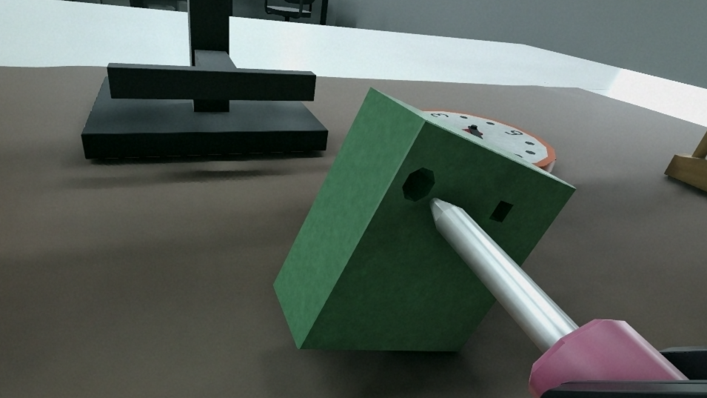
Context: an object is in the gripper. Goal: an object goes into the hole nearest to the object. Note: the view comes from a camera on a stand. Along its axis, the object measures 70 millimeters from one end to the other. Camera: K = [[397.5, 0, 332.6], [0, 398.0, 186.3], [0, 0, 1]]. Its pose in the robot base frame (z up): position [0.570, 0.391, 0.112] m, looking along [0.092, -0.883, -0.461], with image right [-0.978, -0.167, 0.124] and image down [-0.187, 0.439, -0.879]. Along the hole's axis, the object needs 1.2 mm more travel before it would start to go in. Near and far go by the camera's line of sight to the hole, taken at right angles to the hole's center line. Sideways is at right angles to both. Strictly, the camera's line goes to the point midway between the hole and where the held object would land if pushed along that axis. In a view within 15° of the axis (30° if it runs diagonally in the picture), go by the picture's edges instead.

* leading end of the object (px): [432, 201]
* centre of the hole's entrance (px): [418, 184]
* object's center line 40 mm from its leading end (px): [559, 339]
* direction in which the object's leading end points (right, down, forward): [-0.37, -0.57, 0.73]
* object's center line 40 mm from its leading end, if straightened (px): [571, 320]
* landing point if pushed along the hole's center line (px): [430, 198]
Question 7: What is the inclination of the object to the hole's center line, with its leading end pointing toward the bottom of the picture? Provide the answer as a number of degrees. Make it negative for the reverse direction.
-5.4
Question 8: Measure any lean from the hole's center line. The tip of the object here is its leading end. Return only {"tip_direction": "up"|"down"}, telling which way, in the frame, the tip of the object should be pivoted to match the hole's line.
{"tip_direction": "down"}
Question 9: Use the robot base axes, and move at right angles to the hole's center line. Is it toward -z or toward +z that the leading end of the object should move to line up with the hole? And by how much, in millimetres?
+z, 4.3 mm
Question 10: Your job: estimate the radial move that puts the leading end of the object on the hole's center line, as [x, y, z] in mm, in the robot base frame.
[3.9, 2.4, 4.3]
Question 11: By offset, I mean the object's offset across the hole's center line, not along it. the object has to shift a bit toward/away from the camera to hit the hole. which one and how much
toward, 6.2 mm
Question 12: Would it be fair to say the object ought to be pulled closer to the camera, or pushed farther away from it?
pulled
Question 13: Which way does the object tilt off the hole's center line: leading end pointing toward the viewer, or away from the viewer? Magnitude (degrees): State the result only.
toward, 4.2°
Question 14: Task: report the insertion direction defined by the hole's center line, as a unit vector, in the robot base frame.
[0.53, -0.85, 0.00]
